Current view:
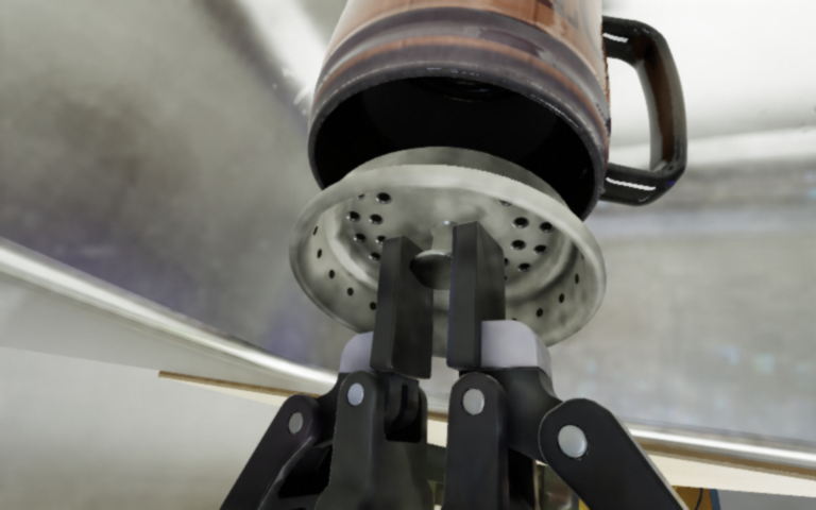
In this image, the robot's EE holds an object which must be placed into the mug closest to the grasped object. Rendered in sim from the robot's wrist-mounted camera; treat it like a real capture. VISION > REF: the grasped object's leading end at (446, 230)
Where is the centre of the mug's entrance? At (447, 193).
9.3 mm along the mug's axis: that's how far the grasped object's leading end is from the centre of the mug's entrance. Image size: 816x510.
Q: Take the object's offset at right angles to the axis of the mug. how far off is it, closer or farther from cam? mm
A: farther, 6 mm
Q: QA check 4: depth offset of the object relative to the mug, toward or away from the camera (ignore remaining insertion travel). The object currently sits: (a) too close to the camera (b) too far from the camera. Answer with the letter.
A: b
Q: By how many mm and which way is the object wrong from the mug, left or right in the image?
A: 1 mm right
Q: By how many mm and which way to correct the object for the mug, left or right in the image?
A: 1 mm left
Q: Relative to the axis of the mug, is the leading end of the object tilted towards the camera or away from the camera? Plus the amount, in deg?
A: 11° away
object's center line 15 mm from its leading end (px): (441, 269)
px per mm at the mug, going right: 3.3
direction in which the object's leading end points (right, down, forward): [0.16, -0.78, 0.60]
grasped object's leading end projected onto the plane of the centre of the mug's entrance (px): (450, 205)
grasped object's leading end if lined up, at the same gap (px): (443, 219)
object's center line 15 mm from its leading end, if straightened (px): (440, 274)
